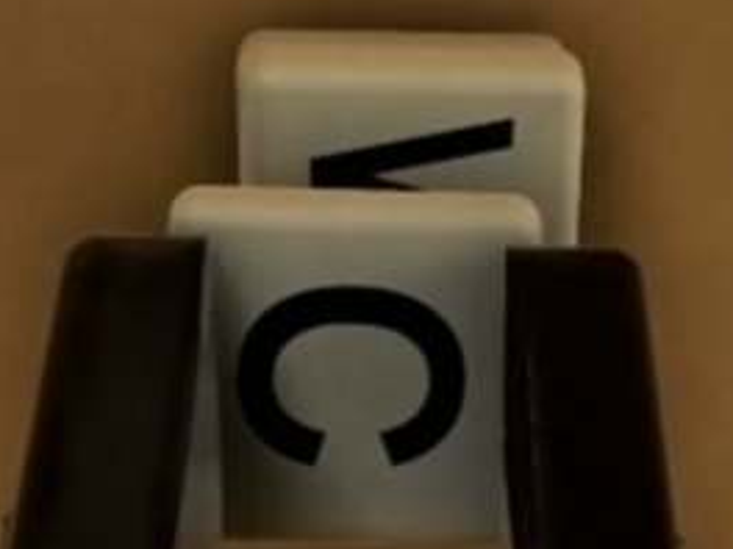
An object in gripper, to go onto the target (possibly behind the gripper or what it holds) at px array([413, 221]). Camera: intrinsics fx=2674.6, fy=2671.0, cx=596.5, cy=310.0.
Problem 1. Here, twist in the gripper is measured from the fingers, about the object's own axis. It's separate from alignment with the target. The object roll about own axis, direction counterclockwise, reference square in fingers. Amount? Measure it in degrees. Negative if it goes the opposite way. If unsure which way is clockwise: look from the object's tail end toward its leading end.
-1
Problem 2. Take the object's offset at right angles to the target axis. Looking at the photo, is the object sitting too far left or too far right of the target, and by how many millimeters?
Too far left, 3.1 mm
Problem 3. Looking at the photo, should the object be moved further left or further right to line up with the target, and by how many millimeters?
Further right, 3.1 mm
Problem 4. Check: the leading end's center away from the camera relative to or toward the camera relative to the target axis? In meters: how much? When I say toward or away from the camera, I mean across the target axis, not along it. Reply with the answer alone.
0.0001 m toward
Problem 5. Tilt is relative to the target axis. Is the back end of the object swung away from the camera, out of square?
No
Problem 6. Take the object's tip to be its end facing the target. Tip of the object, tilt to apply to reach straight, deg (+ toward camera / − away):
12°
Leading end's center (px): (354, 353)
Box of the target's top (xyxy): [242, 71, 587, 359]
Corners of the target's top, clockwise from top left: (242, 71), (587, 78), (571, 359), (249, 355)
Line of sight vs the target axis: 32°
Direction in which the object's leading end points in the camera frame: [-0.07, -0.37, 0.93]
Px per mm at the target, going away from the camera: 15.0
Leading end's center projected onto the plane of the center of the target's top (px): (359, 218)
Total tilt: 12°
